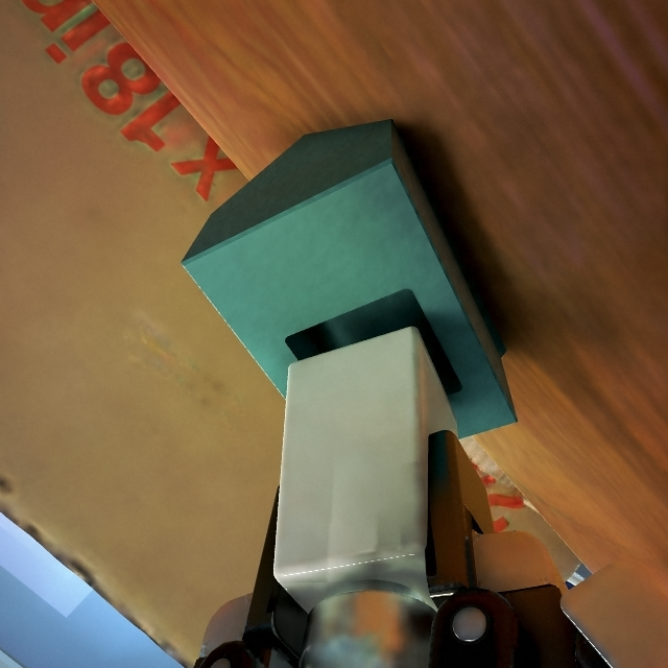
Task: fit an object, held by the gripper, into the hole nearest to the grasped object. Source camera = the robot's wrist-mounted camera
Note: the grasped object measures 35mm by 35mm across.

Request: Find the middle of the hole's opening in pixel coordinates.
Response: (375, 364)

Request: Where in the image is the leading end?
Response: (374, 391)

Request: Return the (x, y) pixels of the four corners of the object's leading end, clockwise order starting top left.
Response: (286, 362), (416, 322), (457, 418), (340, 448)

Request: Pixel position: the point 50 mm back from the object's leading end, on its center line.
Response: (374, 567)

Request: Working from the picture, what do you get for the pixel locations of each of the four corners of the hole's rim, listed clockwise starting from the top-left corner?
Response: (282, 338), (410, 286), (464, 389), (346, 428)

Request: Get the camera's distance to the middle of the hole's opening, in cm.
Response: 14.8 cm

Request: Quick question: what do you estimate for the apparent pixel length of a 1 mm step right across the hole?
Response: 3.7

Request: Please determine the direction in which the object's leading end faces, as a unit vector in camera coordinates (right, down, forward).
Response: [0.06, -0.60, 0.80]

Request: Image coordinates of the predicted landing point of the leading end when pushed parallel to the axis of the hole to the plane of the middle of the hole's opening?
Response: (375, 379)

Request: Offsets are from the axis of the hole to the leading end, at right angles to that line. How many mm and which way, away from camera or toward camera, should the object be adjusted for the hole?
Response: 5.3 mm toward the camera.

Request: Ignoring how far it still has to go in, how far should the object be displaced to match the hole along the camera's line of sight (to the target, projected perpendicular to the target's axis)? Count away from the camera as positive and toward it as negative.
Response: -5.3 mm

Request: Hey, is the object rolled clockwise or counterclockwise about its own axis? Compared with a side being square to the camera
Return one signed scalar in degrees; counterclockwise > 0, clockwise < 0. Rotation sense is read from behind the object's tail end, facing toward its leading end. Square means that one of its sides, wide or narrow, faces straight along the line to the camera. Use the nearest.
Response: 21

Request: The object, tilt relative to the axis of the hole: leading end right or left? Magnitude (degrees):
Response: left, 1°

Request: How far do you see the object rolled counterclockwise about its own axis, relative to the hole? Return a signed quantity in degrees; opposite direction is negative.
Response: -5

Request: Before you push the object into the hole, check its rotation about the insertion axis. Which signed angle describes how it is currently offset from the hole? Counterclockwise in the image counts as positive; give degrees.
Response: -5°

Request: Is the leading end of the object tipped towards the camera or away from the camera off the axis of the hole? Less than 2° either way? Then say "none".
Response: none

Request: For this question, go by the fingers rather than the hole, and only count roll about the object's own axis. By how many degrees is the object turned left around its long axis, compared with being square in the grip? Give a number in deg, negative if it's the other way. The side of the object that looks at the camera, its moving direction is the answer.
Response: -6
